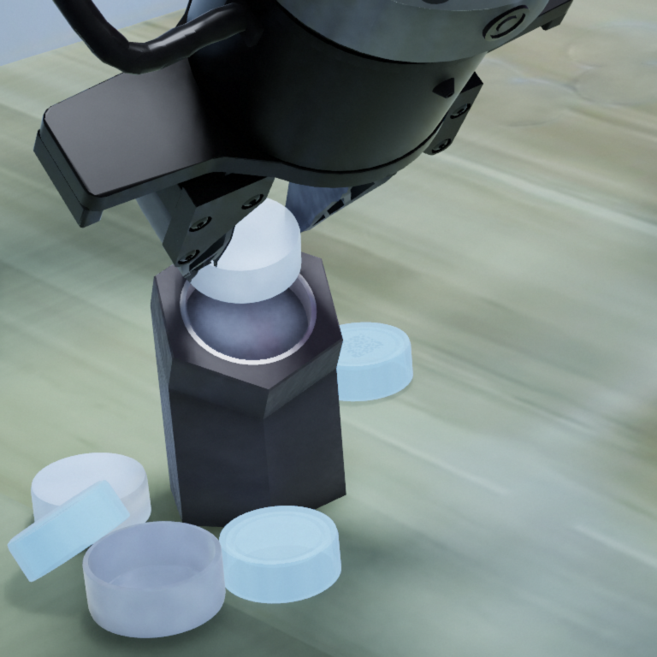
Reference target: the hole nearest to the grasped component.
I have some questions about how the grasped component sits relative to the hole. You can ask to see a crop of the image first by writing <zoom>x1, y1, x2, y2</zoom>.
<zoom>90, 150, 340, 400</zoom>
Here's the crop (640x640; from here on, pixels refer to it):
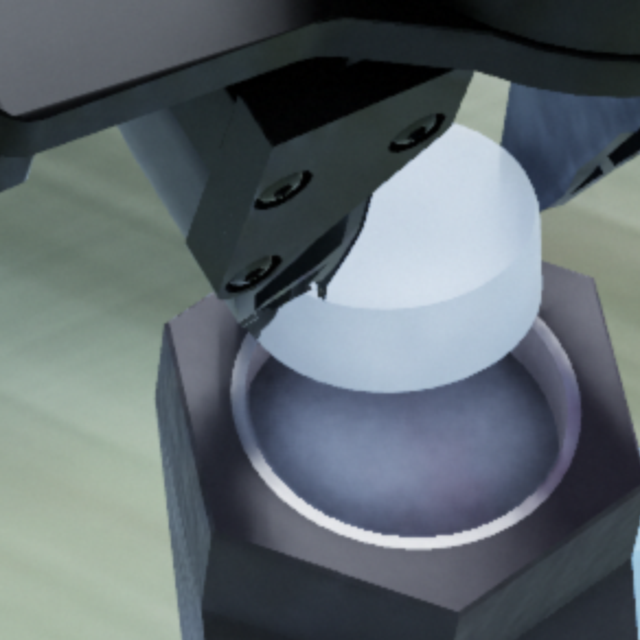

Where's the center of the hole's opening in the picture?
[406, 401]

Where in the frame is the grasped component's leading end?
[391, 292]

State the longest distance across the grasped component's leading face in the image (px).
300

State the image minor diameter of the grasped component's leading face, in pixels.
200

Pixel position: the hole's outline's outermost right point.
[566, 430]

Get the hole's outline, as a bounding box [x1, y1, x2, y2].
[244, 269, 567, 537]

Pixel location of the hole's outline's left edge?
[246, 373]

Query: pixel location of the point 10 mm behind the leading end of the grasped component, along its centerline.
[389, 223]

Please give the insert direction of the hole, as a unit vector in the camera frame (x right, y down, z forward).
[-0.13, 0.55, 0.82]

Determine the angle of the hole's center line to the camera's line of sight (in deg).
35

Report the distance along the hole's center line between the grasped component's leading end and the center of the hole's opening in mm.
5.1 mm

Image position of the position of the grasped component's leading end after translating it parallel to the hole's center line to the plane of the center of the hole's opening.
[386, 319]

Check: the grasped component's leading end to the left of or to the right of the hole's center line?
Left

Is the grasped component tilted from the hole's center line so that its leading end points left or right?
Right

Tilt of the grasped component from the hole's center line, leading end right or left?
Right

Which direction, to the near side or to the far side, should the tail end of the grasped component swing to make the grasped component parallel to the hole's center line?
Near side

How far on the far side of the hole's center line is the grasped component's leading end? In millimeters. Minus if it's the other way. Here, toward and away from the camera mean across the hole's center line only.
10.2

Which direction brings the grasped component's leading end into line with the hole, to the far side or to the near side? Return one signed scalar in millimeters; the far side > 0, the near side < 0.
-10.2
